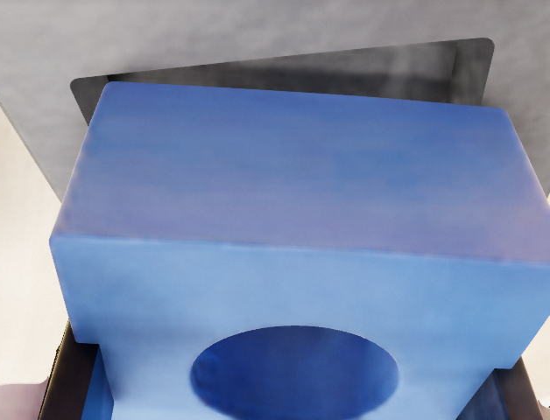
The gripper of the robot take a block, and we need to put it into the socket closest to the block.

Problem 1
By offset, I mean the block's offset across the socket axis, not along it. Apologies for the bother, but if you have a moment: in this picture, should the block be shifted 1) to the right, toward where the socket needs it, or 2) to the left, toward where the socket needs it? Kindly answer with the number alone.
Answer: 1
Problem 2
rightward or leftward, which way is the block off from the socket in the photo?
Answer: leftward
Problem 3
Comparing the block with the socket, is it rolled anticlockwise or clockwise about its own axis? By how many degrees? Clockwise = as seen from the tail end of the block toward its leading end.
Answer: clockwise, 9°
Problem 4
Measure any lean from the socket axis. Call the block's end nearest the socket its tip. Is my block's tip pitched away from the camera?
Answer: Yes.
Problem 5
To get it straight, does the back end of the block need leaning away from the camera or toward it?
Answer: Away from the camera
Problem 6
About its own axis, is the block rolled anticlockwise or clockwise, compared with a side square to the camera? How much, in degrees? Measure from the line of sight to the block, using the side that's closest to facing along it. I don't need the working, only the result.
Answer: clockwise, 6°
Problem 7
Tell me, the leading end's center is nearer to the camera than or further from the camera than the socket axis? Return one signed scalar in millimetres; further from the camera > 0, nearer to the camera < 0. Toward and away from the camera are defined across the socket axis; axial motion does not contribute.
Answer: 1.6
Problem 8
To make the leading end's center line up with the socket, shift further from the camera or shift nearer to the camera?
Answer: nearer
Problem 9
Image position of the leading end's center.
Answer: [291, 230]
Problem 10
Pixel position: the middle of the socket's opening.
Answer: [291, 190]
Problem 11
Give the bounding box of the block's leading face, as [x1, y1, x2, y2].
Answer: [100, 77, 515, 330]
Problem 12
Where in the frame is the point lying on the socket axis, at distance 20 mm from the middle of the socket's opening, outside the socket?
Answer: [297, 263]
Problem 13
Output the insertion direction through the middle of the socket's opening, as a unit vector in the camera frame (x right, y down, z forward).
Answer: [-0.04, -0.81, 0.59]
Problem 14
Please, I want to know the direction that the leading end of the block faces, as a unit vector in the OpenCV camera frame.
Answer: [0.01, -0.72, 0.70]
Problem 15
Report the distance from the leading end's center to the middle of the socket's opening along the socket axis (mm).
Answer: 10.1 mm
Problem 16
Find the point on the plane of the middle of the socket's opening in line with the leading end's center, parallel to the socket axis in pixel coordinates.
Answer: [288, 195]
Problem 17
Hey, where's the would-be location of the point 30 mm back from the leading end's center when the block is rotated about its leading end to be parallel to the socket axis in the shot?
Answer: [300, 355]
